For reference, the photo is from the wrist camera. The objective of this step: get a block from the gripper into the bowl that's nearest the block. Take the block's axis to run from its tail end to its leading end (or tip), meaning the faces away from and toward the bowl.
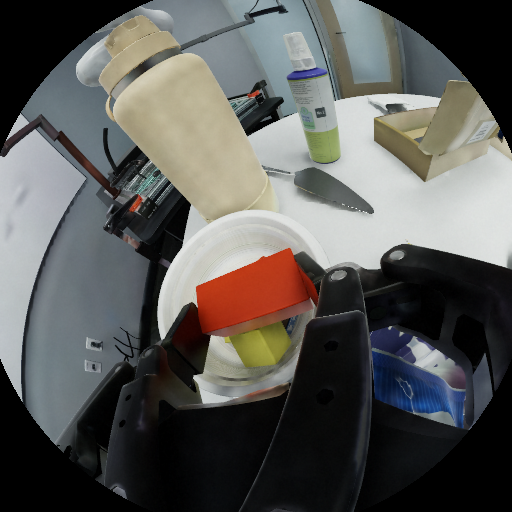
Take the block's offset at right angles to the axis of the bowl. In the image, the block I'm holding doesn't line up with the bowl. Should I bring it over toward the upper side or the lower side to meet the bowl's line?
upper

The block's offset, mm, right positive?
32 mm

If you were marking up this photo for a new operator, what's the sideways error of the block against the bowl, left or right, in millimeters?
Right, 32 mm

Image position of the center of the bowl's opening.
(226, 291)

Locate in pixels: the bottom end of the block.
(261, 303)

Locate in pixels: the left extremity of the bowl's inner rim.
(164, 297)

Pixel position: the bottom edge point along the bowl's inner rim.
(223, 385)

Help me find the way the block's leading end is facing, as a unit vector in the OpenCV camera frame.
[0.36, 0.44, 0.82]

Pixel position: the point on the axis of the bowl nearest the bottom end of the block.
(219, 287)

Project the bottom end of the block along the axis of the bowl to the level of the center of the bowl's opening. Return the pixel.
(267, 307)

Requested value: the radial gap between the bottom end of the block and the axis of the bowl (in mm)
35 mm
